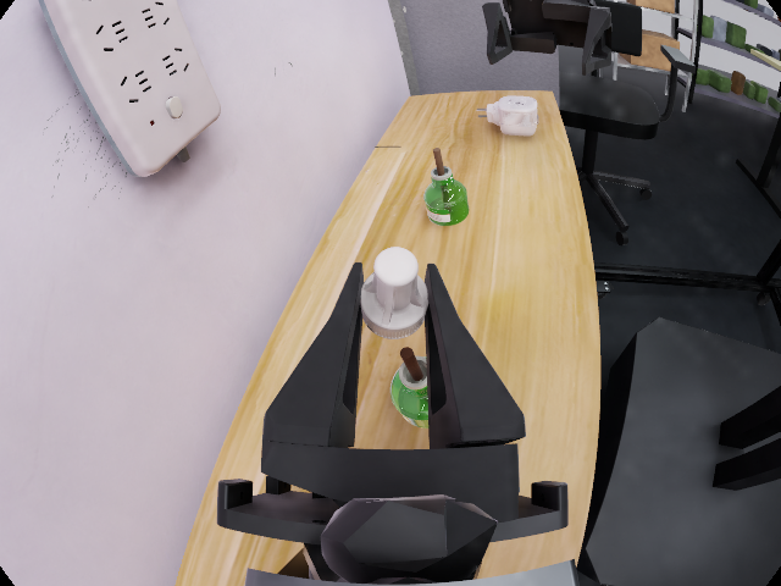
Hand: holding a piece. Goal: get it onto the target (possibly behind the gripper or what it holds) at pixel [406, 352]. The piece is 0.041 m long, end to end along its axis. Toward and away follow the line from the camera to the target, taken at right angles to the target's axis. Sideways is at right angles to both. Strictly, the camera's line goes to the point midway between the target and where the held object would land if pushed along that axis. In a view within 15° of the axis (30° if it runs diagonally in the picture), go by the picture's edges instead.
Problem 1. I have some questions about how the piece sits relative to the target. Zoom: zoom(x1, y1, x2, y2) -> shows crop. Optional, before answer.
zoom(350, 240, 500, 390)
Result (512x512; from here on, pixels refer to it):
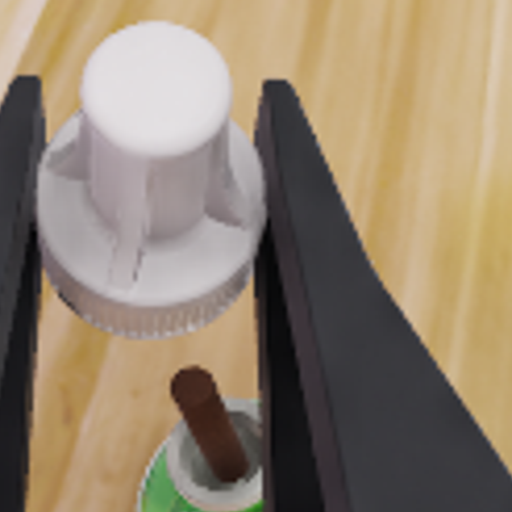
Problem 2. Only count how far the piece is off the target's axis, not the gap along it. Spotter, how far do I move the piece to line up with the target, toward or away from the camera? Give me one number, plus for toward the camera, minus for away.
+3.3 mm
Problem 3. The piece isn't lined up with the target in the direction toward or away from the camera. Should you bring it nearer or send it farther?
Nearer
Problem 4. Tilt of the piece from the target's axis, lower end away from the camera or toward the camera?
Away
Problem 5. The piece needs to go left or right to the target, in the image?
Left
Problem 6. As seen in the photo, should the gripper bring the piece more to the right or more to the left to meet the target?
It should bring it more to the left.
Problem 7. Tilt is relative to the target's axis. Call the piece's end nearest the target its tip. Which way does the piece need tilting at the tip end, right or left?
Right
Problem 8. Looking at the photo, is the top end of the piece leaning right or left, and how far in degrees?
Right, 9°
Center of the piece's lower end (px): (148, 232)
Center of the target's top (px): (191, 385)
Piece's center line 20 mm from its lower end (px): (152, 169)
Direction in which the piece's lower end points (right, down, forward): [-0.01, 0.40, 0.92]
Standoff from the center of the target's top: 36.2 mm
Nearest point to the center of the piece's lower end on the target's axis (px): (132, 262)
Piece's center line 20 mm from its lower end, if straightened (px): (107, 138)
